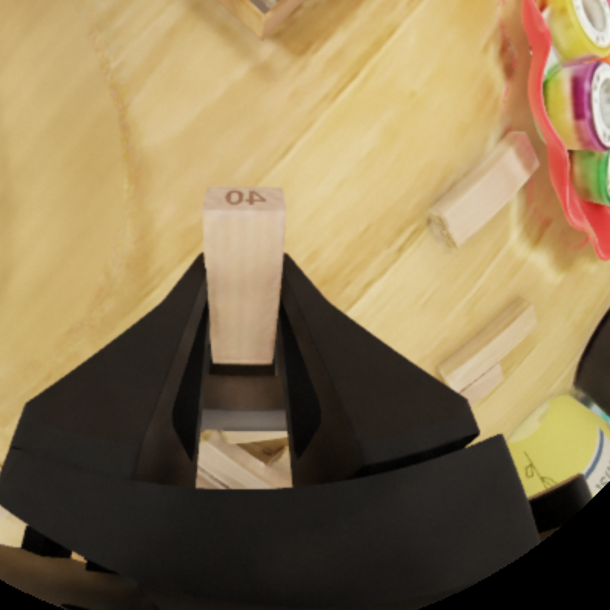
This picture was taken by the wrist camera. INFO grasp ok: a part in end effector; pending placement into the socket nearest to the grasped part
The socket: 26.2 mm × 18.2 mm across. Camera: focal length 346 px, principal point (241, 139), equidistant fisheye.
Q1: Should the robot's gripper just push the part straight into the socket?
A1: No. Swing the part's tail end 7° to the near side, pivoting on its leading end. Then push it straight in.
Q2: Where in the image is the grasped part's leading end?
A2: (242, 351)
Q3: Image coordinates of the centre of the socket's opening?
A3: (242, 355)
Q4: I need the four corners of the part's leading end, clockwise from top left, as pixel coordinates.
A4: (215, 337), (270, 337), (272, 364), (212, 364)
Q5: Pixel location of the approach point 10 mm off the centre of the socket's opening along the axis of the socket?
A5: (242, 342)
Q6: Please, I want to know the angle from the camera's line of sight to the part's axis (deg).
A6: 37
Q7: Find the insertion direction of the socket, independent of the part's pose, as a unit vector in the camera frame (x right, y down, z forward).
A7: [0.00, 0.91, 0.42]
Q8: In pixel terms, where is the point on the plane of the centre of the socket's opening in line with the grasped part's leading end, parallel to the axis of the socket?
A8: (242, 355)
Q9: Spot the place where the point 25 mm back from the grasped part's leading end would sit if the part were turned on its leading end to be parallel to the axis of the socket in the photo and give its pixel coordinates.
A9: (242, 313)
